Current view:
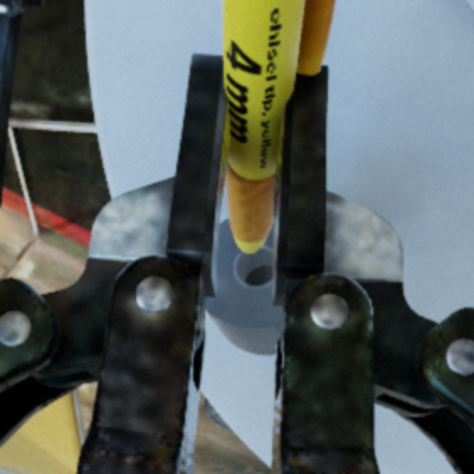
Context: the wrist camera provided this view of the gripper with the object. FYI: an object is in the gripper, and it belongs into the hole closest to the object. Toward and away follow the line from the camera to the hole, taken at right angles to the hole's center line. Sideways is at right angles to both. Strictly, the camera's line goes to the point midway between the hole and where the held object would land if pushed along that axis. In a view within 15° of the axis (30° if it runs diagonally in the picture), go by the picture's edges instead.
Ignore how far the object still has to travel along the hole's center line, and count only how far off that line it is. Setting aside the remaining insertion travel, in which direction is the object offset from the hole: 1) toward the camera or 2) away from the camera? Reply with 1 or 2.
2
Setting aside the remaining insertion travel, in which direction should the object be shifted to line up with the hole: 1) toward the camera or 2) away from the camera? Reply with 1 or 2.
1
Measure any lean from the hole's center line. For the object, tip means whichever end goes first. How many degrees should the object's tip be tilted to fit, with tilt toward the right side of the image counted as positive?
9°
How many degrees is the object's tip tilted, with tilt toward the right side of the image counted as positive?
-9°
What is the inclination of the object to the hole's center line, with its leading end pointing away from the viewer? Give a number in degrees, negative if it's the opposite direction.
8
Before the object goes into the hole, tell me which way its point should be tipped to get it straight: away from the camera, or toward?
Toward
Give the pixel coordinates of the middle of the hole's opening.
[257, 266]
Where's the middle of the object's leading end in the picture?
[249, 245]
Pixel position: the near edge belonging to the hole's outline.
[264, 284]
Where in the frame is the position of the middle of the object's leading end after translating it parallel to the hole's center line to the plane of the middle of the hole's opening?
[256, 261]
